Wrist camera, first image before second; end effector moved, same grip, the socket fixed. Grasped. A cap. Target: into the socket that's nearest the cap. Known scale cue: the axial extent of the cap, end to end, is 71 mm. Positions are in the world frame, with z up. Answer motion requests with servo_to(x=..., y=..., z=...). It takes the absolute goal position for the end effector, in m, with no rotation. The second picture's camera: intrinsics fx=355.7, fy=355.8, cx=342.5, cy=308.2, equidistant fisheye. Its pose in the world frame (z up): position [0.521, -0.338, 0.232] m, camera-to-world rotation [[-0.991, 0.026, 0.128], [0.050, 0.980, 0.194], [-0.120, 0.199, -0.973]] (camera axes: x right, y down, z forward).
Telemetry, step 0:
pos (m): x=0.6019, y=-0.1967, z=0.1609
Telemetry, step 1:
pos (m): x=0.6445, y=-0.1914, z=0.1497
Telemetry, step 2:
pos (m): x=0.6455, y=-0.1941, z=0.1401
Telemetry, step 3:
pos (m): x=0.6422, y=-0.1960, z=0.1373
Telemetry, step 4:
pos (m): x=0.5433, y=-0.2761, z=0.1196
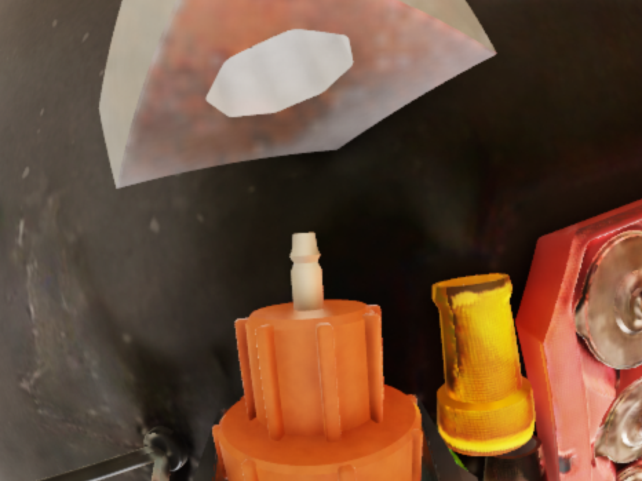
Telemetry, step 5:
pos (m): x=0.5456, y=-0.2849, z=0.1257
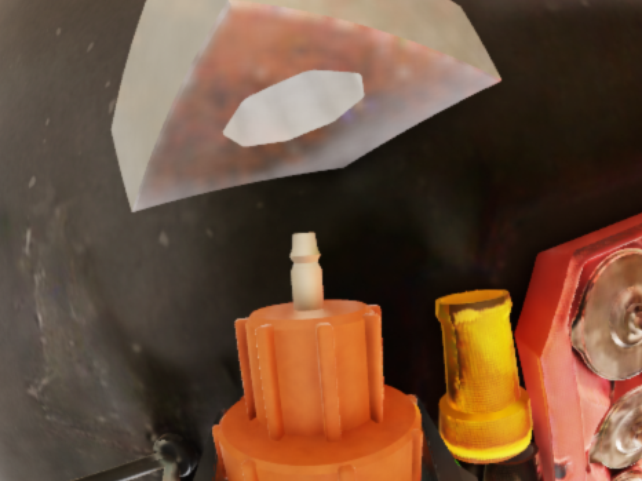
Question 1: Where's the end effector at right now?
x=0.5456, y=-0.2849, z=0.1257

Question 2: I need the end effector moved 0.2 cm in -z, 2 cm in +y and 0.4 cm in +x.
servo_to(x=0.5496, y=-0.2649, z=0.1237)
